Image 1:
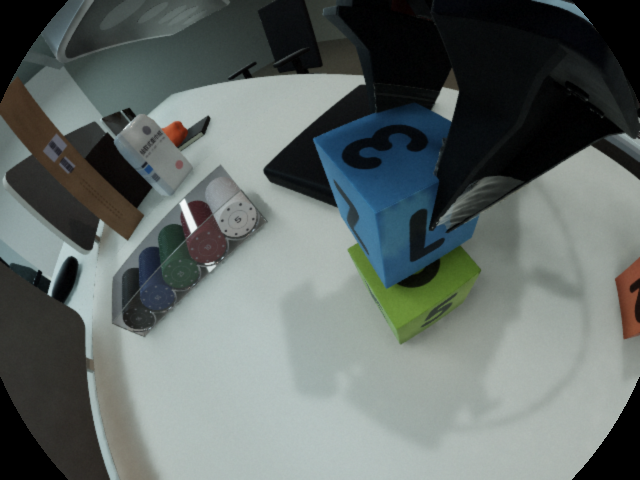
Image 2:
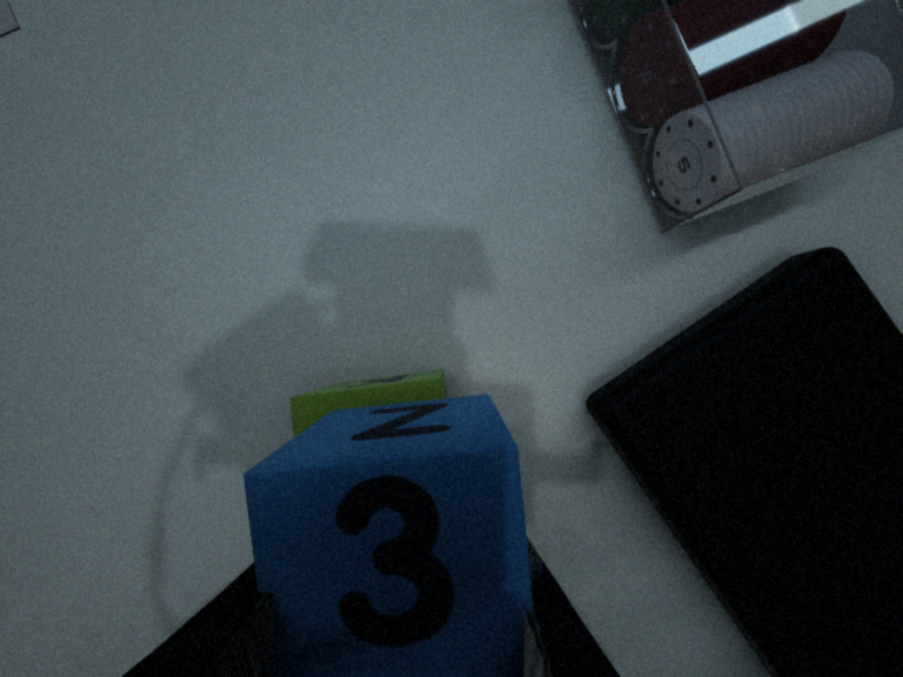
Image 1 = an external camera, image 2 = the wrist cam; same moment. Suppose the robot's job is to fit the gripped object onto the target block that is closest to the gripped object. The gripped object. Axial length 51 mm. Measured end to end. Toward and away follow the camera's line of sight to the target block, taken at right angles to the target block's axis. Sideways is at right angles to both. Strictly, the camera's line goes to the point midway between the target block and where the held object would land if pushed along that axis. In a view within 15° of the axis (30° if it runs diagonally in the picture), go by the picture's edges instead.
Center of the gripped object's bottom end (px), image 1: (404, 226)
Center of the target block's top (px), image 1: (412, 259)
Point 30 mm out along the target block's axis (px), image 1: (410, 222)
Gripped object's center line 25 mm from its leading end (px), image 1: (403, 190)
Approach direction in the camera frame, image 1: [0.34, 0.53, 0.78]
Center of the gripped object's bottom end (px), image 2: (418, 480)
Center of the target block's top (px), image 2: (373, 462)
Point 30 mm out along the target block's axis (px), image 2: (348, 498)
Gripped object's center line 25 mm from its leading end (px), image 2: (410, 521)
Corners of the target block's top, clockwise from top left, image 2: (287, 397), (440, 376), (460, 527), (306, 548)
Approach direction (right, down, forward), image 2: [0.00, 0.02, 1.00]
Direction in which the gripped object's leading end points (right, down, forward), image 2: [0.00, -0.04, 1.00]
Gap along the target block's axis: 6.2 mm
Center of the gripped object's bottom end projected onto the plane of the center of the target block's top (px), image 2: (420, 473)
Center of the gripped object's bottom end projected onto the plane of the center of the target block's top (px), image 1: (405, 233)

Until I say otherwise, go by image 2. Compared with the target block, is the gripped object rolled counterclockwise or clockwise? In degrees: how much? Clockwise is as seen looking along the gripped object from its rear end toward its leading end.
1.7 degrees clockwise

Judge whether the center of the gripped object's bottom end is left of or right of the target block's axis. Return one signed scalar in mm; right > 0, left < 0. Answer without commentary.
15.5

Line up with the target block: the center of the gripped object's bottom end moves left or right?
Left

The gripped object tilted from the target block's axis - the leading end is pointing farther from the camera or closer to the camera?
Closer

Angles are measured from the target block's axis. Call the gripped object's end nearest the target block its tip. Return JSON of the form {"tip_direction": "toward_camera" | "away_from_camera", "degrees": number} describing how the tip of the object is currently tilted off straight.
{"tip_direction": "toward_camera", "degrees": 2.9}

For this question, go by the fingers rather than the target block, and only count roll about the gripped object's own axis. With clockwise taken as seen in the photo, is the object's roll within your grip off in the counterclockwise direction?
Yes

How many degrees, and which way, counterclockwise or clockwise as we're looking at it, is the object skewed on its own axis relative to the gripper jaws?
8.6 degrees counterclockwise

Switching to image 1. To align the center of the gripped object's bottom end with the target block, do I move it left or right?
Right

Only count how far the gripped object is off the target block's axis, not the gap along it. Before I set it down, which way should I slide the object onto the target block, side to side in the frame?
Right

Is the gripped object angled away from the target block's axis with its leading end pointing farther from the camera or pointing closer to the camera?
Closer

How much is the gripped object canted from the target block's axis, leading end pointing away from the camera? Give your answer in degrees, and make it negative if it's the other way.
-1.6

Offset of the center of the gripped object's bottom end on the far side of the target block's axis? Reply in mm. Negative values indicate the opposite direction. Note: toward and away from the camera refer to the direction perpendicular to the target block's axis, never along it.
15.5

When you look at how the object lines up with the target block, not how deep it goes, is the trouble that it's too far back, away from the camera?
Yes
